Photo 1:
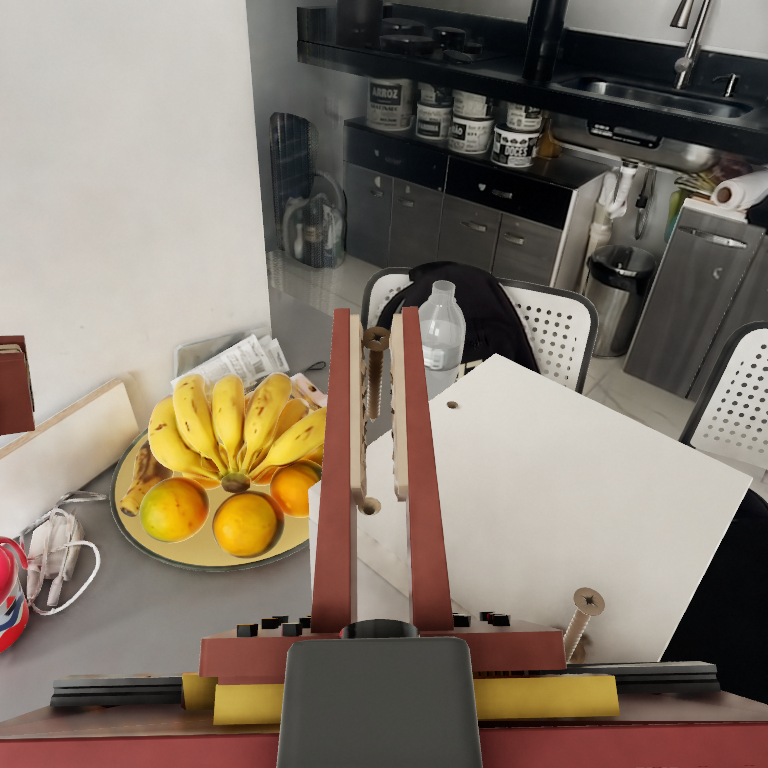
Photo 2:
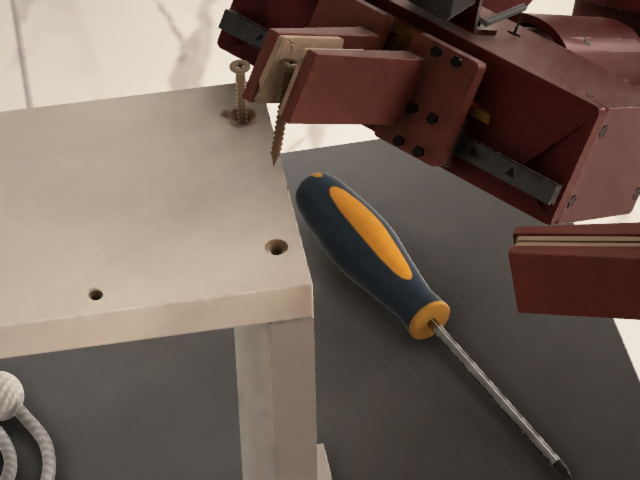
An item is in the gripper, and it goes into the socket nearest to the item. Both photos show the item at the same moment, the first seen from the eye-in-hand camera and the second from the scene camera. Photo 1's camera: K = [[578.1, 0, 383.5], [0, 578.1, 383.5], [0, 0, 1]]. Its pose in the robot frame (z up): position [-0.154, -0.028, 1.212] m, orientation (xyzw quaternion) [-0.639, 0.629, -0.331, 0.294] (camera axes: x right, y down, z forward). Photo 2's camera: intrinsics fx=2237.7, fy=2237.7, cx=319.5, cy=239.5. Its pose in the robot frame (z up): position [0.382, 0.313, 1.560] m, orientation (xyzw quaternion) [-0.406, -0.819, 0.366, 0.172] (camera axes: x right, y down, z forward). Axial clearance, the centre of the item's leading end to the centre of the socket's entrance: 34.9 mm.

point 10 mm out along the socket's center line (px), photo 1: [370, 484]
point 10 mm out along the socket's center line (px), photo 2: [275, 224]
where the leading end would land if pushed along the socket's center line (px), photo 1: [368, 505]
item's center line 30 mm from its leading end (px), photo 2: [287, 81]
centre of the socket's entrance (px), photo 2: [276, 247]
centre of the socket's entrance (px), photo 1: [369, 506]
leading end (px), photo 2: [273, 166]
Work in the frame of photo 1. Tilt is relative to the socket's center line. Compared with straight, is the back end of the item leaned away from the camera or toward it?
Toward the camera
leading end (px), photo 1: [372, 423]
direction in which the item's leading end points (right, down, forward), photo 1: [-0.05, 0.59, 0.80]
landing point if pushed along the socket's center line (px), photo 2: [276, 248]
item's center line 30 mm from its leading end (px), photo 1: [376, 355]
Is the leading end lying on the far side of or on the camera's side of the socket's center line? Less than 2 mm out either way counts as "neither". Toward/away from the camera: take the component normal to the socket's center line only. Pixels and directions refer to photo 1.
neither
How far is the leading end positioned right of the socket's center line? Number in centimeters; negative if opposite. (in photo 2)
0.00
